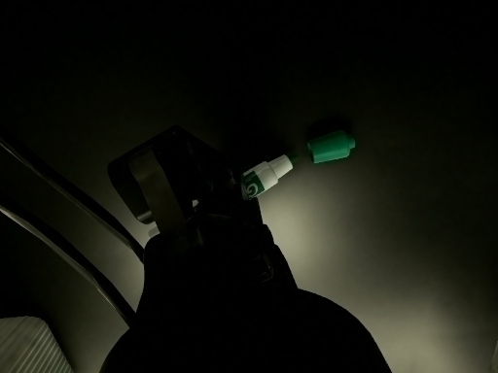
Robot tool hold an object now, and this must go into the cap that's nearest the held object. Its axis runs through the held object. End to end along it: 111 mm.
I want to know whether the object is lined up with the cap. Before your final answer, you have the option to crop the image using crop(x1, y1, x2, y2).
crop(230, 100, 330, 200)
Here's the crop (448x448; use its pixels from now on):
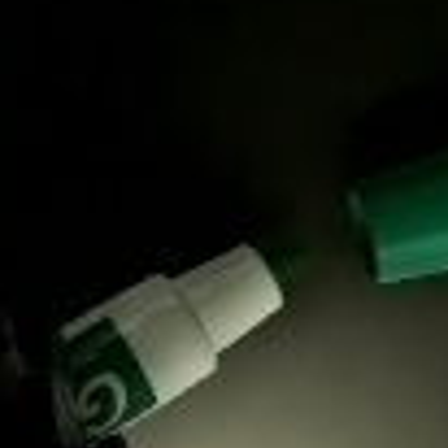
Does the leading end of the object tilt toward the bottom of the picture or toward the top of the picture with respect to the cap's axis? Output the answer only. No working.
Up
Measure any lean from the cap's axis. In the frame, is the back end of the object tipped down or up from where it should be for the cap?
down
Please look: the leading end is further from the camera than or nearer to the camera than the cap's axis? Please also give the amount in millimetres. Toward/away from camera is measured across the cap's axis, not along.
Unclear from this view: probably between 7.0 mm nearer and 11.0 mm further. I'd look again from closer, or from another side.
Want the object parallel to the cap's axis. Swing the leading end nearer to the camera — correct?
Yes
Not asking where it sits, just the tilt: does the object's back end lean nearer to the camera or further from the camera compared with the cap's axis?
Nearer
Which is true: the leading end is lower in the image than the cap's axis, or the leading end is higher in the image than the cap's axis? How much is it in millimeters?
0.0 mm
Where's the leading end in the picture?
(302, 251)
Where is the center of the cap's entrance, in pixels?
(362, 234)
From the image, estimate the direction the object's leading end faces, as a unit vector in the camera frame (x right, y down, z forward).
[0.85, -0.52, 0.07]
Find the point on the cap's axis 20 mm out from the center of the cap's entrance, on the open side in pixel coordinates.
(234, 269)
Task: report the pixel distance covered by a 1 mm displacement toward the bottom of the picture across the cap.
6.6
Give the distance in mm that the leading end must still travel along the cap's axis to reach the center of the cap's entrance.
9.2 mm
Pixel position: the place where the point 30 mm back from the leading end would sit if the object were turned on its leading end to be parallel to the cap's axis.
(113, 301)
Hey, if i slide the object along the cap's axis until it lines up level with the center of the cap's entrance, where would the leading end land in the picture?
(360, 235)
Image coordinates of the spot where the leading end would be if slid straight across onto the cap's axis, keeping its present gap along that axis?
(303, 250)
